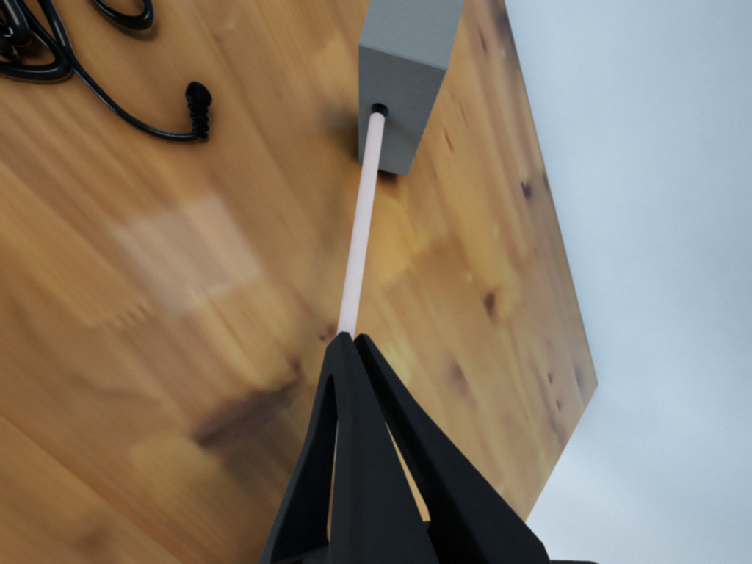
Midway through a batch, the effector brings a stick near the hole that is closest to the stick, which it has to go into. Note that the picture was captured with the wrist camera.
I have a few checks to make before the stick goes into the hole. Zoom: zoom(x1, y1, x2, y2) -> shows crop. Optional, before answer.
zoom(330, 80, 430, 180)
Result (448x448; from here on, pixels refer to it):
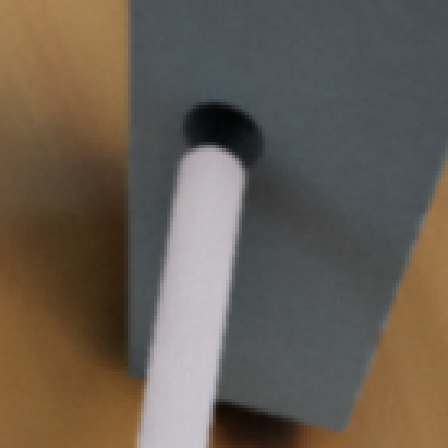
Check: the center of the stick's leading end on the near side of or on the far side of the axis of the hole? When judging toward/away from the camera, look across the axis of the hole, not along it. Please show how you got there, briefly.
Leading end at (212, 170), hole at (223, 136)
Gap along the axis ≈ 2.3 mm
Pushed straight in, it lands at (217, 151)
Its miss has a component of 15.6 px to the far side
Scale that way ≈ 6.75 px/mm
Offset = 15.6 / 6.75 = 2.3 mm
So: Far side
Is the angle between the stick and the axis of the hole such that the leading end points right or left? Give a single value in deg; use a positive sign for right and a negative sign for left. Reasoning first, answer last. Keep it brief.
Leading end at (212, 170)
30 mm back along its center line: (175, 421)
If it were straight, that would be at (145, 426)
The difference has a component of 27.5 px right
At about 9.63 px/mm, that's 27.5 / 9.63 = 2.9 mm
Its back end leans asin(2.9 / 30) = 6° that way, so its leading end points left
So: -6
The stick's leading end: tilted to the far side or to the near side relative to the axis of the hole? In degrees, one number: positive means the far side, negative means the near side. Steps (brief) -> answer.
Leading end at (212, 170)
30 mm back along its center line: (175, 421)
If it were straight, that would be at (145, 426)
The difference has a component of 12.3 px to the near side
At about 4.66 px/mm, that's 12.3 / 4.66 = 2.6 mm
Its back end leans asin(2.6 / 30) = 5° that way, so its leading end points to the far side
So: 5
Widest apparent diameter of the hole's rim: 84 px
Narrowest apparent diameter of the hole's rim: 60 px
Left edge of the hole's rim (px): (183, 122)
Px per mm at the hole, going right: 9.5
